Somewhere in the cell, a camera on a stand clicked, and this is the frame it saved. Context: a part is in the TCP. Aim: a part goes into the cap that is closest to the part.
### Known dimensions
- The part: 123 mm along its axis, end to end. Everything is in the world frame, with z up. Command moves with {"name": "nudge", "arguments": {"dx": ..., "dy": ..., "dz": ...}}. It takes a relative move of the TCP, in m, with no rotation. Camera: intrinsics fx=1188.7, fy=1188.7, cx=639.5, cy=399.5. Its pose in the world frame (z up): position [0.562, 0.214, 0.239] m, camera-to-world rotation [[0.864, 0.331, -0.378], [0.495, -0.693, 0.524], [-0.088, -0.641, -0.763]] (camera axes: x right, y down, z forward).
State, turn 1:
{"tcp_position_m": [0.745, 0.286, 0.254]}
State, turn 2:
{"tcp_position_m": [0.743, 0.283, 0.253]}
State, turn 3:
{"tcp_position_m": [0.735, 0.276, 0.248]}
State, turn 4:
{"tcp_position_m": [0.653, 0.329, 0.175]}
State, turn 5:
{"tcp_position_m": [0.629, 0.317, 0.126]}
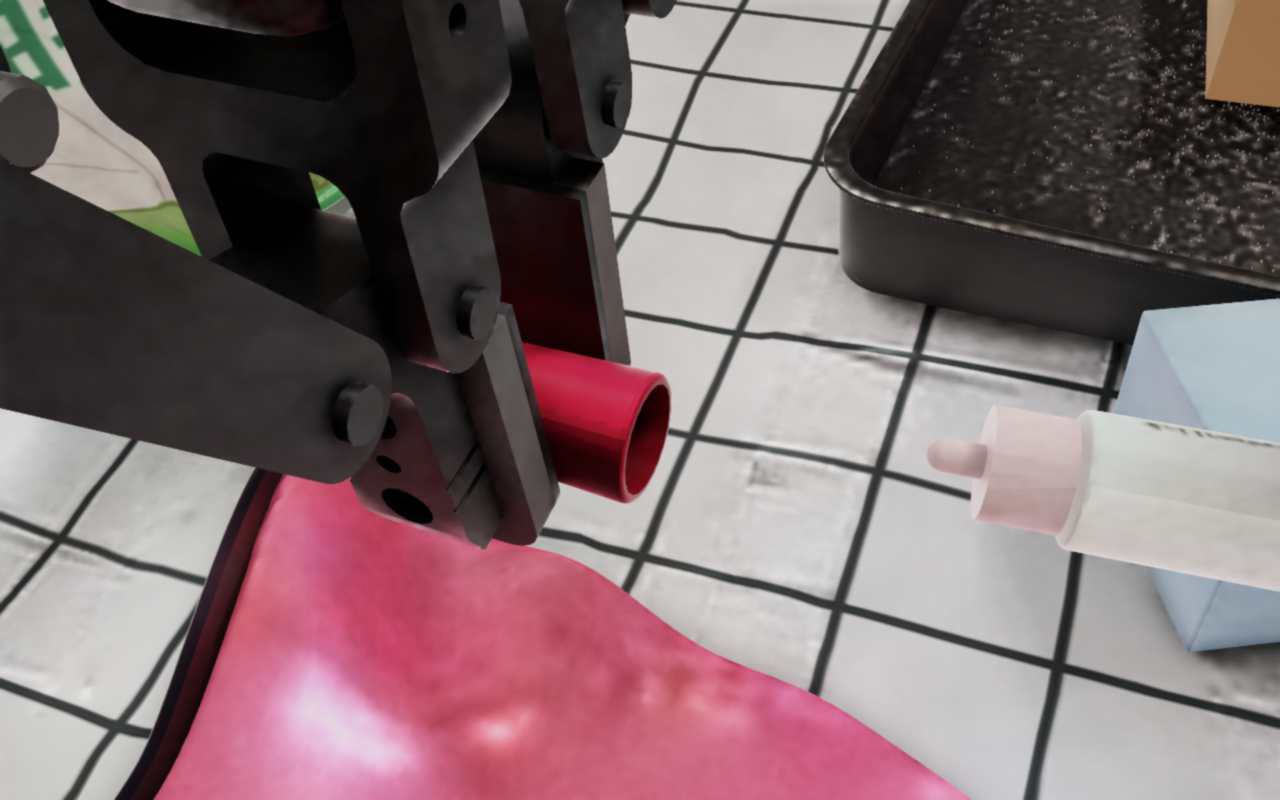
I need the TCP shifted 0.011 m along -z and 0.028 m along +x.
{"name": "nudge", "arguments": {"dx": 0.028, "dy": 0.000, "dz": -0.011}}
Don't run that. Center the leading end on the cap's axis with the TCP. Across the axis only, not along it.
{"name": "nudge", "arguments": {"dx": 0.000, "dy": -0.002, "dz": -0.009}}
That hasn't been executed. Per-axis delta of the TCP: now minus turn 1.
[-0.116, 0.031, -0.128]
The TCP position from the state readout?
[0.629, 0.317, 0.126]
